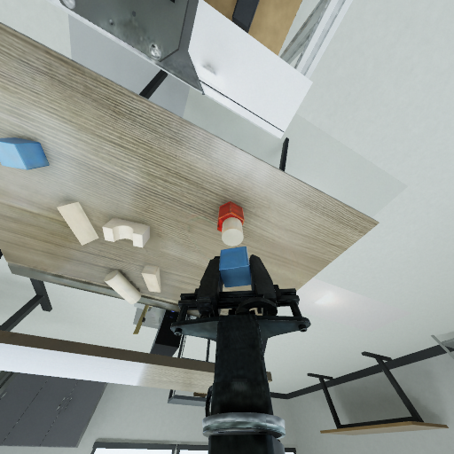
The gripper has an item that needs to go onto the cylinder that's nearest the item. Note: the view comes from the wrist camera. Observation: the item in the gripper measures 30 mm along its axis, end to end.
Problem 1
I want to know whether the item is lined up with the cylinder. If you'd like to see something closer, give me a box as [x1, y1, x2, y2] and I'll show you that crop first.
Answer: [160, 210, 260, 310]
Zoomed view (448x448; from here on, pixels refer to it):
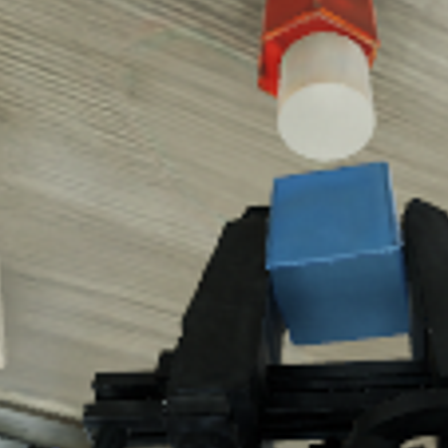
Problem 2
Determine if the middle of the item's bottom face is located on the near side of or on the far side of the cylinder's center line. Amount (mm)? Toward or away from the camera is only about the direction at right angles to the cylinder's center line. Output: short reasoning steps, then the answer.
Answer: Leading end at (339, 208), cylinder at (326, 124)
Gap along the axis ≈ 30.5 mm
Pushed straight on, it lands at (335, 135)
Its miss has a component of 11.4 px to the far side
Scale that way ≈ 2.68 px/mm
Offset = 11.4 / 2.68 = 4.3 mm
Answer: 4.3 mm to the far side
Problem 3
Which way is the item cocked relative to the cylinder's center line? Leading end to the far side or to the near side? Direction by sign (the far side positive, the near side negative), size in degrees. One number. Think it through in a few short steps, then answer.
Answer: Leading end at (339, 208)
20 mm back along its center line: (341, 268)
If it were straight, that would be at (342, 269)
The difference has a component of 0.8 px to the near side
At about 2.9 px/mm, that's 0.8 / 2.9 = 0.3 mm
Its back end leans asin(0.3 / 20) = 1° that way, so its leading end points to the far side
Answer: +1
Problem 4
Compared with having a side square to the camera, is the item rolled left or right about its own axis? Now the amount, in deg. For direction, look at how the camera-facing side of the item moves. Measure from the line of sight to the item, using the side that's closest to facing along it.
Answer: 9° left
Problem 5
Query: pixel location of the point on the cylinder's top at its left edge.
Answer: (276, 126)
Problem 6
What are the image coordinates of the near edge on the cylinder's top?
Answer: (324, 83)
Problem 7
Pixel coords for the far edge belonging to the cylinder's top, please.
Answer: (328, 162)
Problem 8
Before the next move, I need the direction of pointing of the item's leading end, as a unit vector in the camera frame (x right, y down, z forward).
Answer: [0.02, -0.54, 0.84]
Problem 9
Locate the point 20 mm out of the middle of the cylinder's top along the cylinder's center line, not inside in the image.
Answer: (328, 169)
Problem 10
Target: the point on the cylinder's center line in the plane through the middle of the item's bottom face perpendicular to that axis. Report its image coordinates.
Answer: (329, 196)
